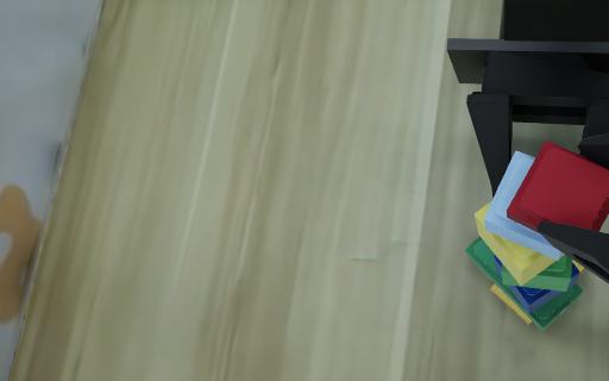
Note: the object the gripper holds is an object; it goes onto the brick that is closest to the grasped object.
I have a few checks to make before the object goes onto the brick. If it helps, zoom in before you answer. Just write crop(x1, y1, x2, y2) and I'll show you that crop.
crop(429, 130, 609, 310)
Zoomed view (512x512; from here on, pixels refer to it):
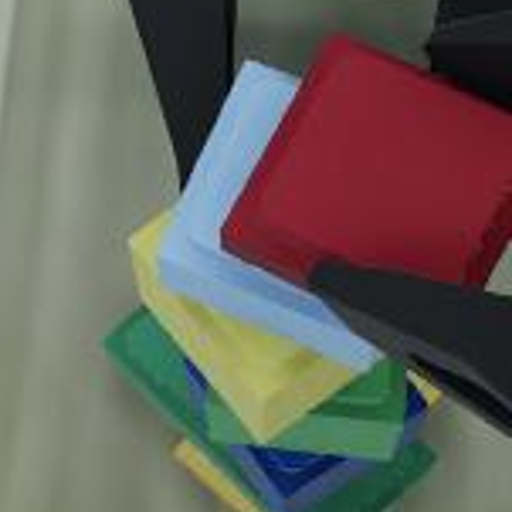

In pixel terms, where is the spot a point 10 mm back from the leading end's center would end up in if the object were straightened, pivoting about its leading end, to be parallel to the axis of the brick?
(389, 181)

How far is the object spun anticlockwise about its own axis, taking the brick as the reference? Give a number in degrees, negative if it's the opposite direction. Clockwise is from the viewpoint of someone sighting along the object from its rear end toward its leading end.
-4

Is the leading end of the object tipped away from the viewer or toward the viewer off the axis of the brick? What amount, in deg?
Toward, 1°

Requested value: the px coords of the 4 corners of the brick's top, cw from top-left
(255, 68), (445, 137), (366, 314), (176, 237)

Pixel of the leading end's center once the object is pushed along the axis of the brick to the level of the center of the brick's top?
(384, 211)

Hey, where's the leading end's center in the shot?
(385, 202)

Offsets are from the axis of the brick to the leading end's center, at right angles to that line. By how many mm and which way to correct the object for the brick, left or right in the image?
9.9 mm left

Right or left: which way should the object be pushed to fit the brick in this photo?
It should be pushed to the left.

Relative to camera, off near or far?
Near

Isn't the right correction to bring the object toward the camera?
No

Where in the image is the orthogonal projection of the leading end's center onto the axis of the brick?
(309, 179)

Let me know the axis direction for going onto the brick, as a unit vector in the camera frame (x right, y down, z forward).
[0.28, 0.29, 0.91]

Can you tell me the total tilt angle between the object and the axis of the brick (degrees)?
1°
